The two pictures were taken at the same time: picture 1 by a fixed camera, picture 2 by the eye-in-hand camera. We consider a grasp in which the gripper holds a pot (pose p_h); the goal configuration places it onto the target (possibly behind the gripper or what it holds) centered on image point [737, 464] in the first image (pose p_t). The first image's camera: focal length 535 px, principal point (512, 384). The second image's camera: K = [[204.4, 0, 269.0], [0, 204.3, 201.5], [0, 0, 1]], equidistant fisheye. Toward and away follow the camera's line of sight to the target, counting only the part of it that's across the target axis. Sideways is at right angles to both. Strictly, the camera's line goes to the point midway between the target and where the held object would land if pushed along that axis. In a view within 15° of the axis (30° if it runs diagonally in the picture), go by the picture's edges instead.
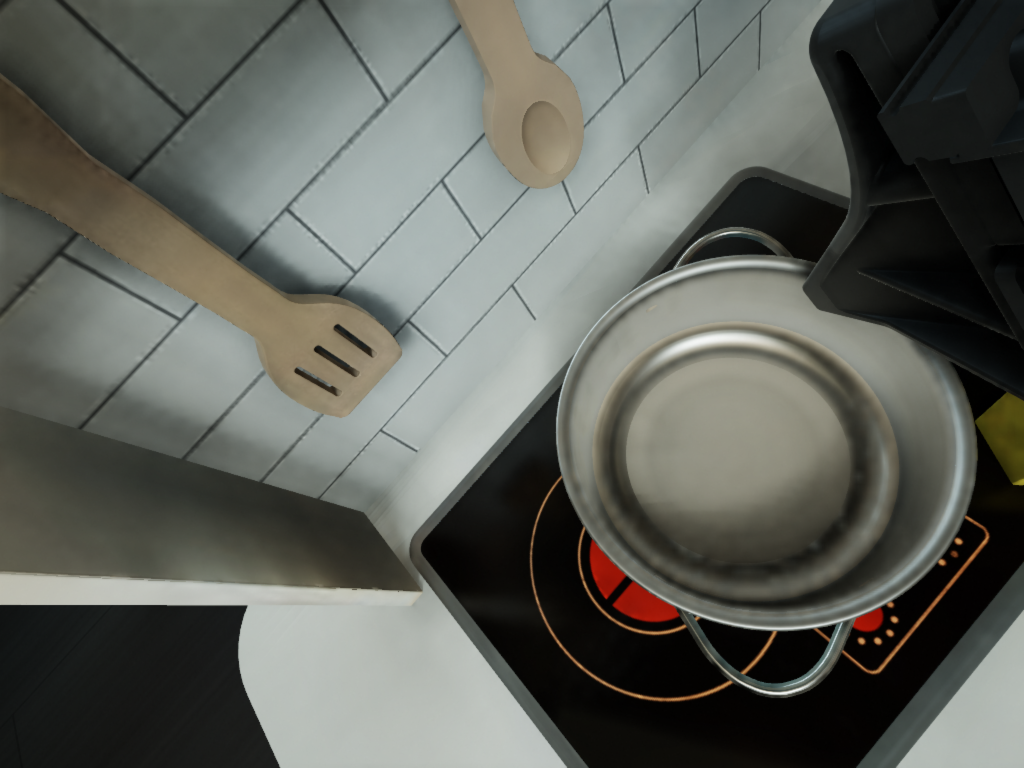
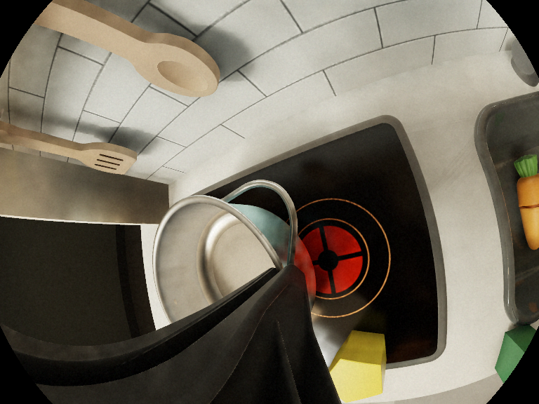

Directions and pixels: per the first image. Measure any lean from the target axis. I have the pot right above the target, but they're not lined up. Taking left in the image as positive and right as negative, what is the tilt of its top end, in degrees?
-4°

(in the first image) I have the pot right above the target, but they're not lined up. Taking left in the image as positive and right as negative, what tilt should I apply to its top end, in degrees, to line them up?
4°

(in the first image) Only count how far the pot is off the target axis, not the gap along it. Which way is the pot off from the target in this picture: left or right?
left

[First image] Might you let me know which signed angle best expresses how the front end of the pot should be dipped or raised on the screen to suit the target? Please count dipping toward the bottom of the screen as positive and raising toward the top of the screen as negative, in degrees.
+5°

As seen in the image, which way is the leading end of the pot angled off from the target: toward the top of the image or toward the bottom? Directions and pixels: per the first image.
top
